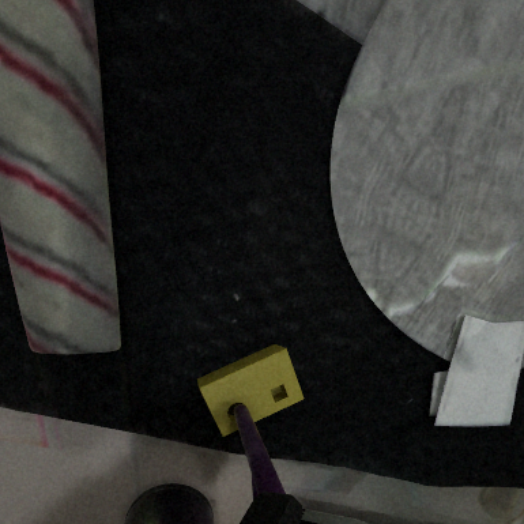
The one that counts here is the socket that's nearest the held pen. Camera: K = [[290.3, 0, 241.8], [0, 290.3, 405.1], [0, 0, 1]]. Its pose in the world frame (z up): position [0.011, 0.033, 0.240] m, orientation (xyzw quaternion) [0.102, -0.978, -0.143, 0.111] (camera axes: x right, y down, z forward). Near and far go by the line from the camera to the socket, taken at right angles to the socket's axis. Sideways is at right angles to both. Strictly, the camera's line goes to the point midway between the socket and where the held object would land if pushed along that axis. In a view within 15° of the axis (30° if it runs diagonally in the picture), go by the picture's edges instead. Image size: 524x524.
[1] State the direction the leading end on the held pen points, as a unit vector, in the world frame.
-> [-0.06, -0.05, -1.00]
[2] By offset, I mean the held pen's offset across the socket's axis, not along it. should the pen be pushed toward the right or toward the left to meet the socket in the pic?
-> toward the left
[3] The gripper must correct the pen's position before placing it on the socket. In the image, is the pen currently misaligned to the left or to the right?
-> To the right
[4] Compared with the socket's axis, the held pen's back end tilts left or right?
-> left
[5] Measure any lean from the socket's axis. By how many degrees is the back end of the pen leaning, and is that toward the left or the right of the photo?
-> 4°, toward the left.
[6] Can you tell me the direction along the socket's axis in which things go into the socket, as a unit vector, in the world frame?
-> [0.00, 0.00, -1.00]
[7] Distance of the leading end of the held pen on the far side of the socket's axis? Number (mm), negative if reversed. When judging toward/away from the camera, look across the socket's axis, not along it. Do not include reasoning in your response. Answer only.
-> -1
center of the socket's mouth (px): (237, 412)
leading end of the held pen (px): (240, 410)
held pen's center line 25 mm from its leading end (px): (245, 423)
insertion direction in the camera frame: [-0.19, -0.30, 0.93]
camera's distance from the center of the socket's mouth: 22.2 cm
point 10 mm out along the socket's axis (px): (240, 417)
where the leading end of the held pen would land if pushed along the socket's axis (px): (240, 409)
